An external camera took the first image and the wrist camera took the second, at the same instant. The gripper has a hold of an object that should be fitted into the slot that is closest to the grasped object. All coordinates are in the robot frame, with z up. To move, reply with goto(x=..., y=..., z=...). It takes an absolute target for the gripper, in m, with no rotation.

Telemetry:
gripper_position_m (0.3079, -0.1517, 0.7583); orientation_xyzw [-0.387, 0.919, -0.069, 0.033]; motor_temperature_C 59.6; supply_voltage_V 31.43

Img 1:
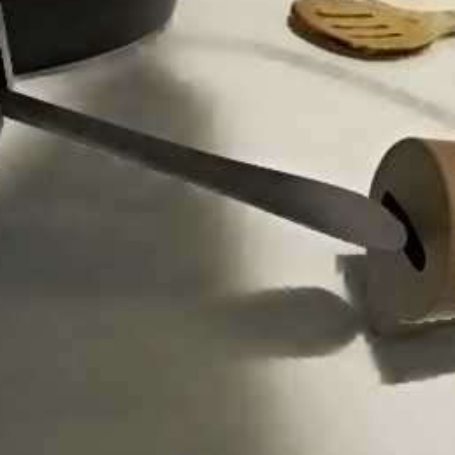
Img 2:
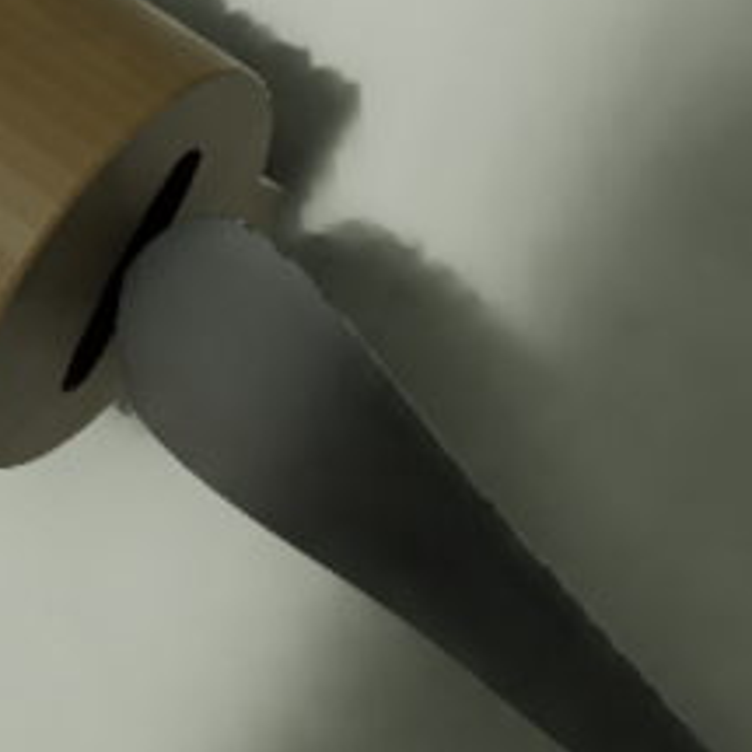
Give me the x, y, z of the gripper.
(0.3079, -0.1517, 0.7583)
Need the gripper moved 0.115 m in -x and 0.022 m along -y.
goto(x=0.1929, y=-0.1737, z=0.7583)
